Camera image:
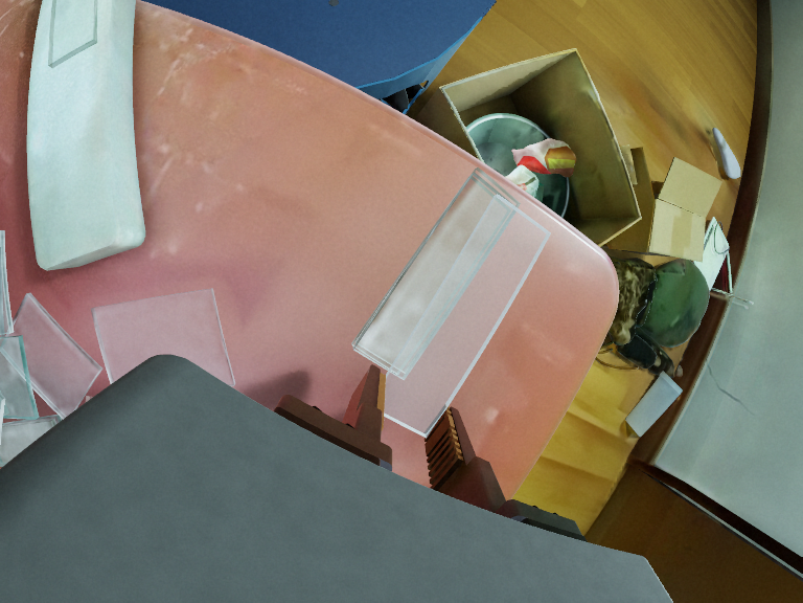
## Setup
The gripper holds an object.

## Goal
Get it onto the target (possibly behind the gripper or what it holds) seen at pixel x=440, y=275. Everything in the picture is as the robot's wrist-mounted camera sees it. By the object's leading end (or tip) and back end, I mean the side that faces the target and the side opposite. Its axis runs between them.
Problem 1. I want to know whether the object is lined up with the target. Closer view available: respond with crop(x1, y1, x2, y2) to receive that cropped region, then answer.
crop(230, 100, 650, 520)
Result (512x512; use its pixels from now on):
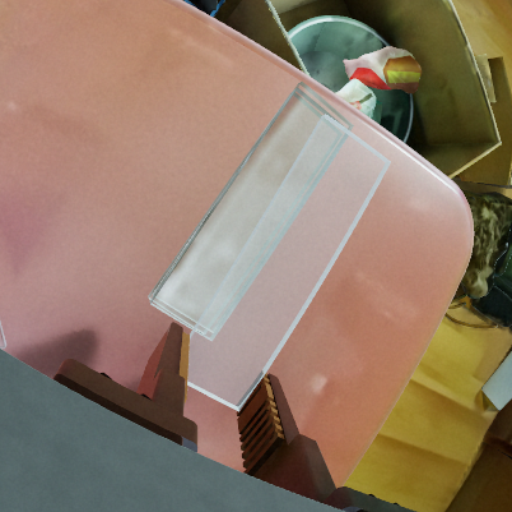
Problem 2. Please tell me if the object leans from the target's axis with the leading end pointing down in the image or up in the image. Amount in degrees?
Down, 1°
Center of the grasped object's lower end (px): (281, 264)
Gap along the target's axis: 15 mm
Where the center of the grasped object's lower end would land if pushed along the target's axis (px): (265, 256)
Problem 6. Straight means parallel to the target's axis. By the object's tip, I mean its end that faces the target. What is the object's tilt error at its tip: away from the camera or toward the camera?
The tip is off by 7° away from the camera.
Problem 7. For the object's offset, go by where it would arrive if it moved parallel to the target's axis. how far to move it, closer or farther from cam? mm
closer, 9 mm
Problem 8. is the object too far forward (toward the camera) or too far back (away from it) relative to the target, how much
too far back, 9 mm
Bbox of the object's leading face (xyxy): [167, 116, 385, 406]
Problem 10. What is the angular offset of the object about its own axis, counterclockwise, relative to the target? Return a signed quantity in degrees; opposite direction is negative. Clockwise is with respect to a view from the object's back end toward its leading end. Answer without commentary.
3
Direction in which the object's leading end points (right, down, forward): [-0.11, -0.09, 0.99]
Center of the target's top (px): (256, 213)
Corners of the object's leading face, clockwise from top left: (321, 116), (385, 162), (237, 406), (167, 370)
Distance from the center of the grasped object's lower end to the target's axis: 15 mm
